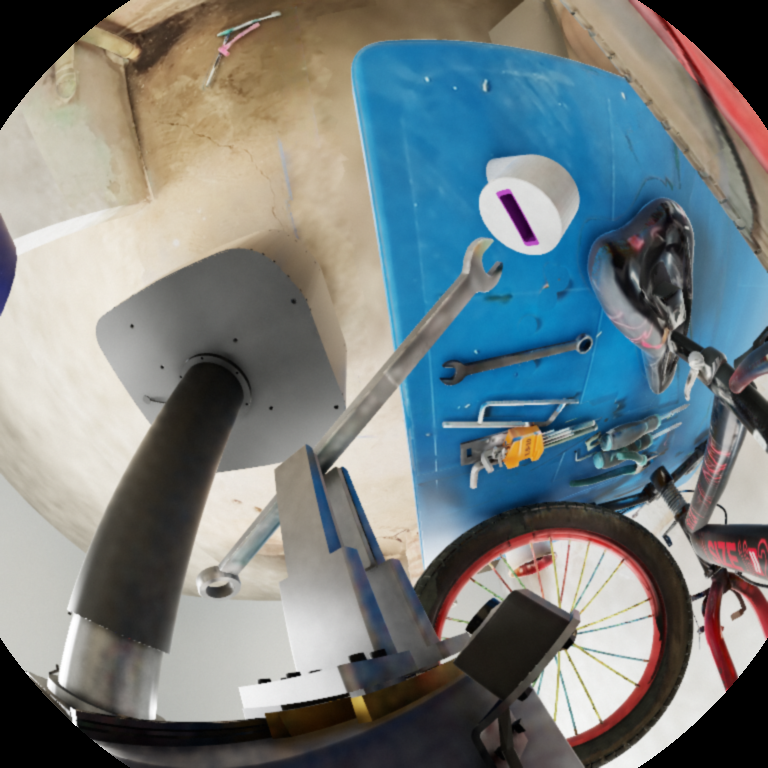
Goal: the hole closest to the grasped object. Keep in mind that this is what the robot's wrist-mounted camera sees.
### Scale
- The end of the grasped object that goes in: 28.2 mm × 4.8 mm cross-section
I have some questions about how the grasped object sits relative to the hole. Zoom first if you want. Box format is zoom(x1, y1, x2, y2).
zoom(310, 110, 610, 410)
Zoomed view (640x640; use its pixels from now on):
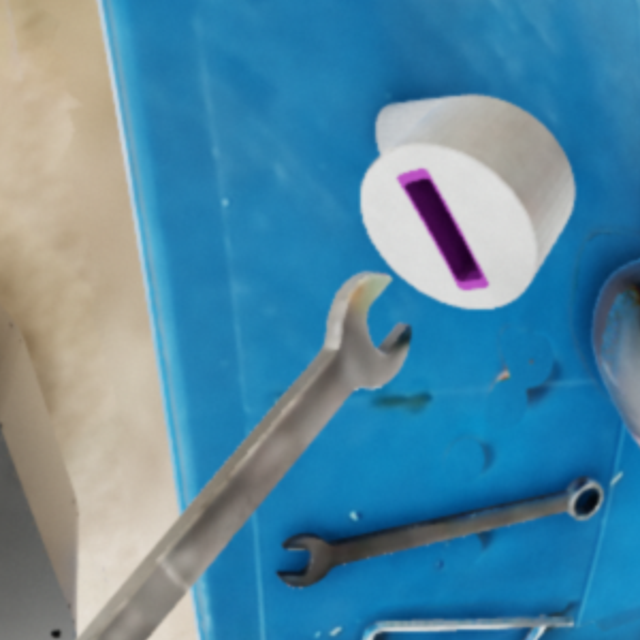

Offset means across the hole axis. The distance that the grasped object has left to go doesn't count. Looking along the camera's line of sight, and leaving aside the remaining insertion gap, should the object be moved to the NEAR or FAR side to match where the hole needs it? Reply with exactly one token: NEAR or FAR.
NEAR

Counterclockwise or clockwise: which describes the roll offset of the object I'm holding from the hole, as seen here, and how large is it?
Clockwise, 12°.

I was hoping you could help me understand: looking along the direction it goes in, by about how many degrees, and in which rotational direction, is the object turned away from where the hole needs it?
12° clockwise

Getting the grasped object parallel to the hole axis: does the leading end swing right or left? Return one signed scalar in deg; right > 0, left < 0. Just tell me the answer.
-1

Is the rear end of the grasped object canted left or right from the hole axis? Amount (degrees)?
left, 1°

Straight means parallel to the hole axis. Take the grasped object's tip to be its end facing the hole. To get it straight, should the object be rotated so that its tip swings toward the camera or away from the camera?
Away from the camera
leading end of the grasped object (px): [396, 301]
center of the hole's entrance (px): [444, 231]
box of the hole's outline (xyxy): [402, 177, 483, 282]
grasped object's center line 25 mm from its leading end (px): [342, 364]
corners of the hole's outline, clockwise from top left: [402, 184], [428, 177], [483, 278], [458, 282]
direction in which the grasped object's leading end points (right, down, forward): [0.64, -0.76, 0.13]
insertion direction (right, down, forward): [0.62, -0.76, 0.18]

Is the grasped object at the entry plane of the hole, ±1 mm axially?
no
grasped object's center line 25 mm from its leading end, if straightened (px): [346, 362]
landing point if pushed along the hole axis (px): [444, 241]
